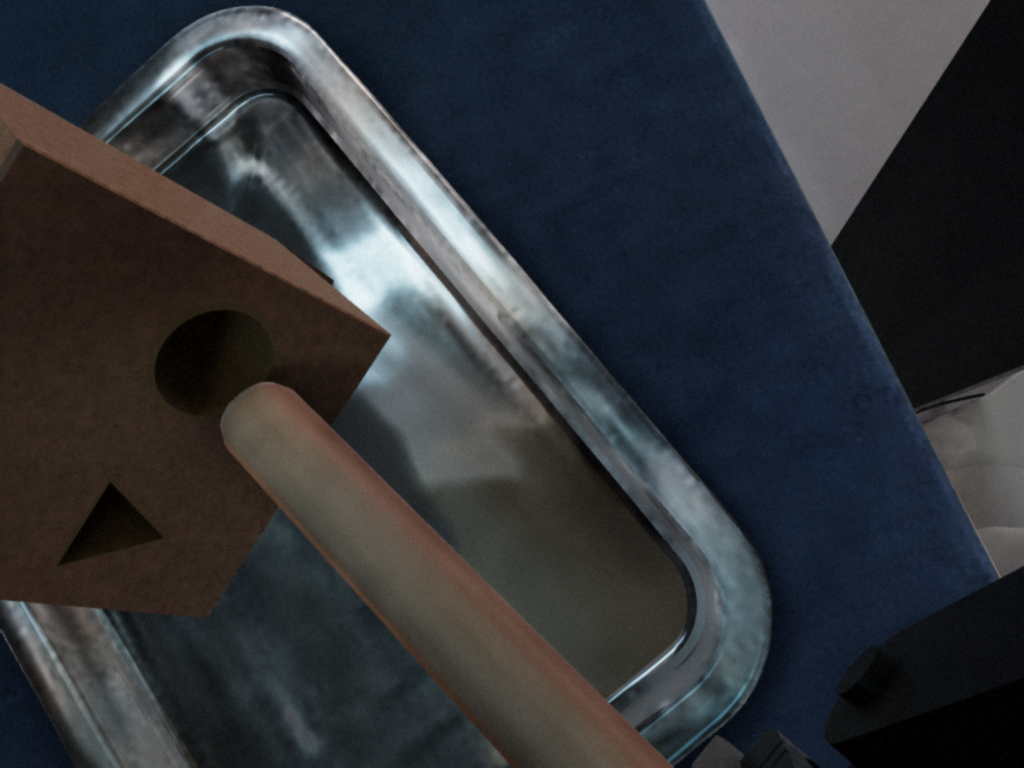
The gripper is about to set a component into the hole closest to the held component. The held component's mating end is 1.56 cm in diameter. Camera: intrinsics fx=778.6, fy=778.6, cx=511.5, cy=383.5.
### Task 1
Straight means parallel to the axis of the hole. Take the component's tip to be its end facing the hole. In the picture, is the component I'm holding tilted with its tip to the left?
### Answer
Yes
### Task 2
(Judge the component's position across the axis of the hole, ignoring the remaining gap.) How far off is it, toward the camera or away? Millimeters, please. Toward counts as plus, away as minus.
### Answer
-8 mm
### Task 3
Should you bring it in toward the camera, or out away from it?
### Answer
In toward the camera
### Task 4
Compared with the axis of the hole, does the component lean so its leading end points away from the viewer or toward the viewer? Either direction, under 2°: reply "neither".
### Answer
toward
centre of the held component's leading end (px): (247,405)
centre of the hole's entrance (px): (216,364)
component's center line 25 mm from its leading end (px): (328,490)
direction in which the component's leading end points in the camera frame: [-0.70, -0.57, 0.43]
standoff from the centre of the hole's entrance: 5 mm
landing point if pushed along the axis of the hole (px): (237,392)
